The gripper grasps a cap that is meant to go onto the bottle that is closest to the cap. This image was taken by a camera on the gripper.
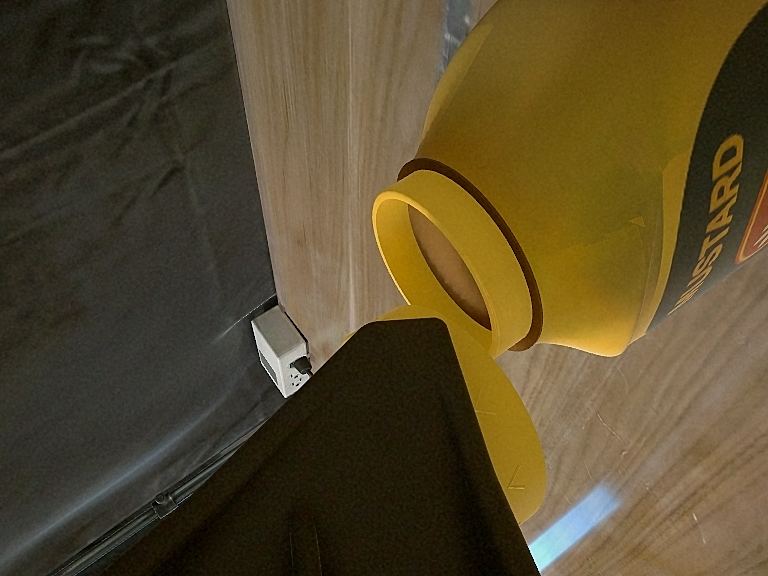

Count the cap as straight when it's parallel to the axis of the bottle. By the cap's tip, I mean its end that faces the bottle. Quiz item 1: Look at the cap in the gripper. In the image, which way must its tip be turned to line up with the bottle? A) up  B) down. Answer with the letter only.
A
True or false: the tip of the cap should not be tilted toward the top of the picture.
False
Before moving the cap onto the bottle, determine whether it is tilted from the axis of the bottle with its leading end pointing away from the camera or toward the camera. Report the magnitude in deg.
Away, 9°
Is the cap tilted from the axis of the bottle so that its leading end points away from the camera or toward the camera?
Away
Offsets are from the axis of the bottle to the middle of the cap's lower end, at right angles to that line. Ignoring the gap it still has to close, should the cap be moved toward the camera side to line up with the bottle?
No
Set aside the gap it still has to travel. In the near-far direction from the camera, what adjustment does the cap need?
Move it farther from the camera.
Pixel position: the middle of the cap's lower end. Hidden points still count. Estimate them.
[455, 413]
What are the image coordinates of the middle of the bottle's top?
[430, 279]
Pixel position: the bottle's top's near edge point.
[461, 248]
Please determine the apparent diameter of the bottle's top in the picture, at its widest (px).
203 px
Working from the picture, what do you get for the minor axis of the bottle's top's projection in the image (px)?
75 px
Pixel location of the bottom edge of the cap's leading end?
[522, 518]
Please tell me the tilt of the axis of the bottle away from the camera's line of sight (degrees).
68°
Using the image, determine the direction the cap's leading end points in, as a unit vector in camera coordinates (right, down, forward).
[0.77, -0.43, 0.46]
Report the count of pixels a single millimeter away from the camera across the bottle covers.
2.1
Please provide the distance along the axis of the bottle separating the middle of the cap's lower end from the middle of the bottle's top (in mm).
11.8 mm
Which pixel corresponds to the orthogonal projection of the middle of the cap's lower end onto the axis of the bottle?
[377, 314]
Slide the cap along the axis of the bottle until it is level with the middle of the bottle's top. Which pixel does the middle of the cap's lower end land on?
[508, 374]
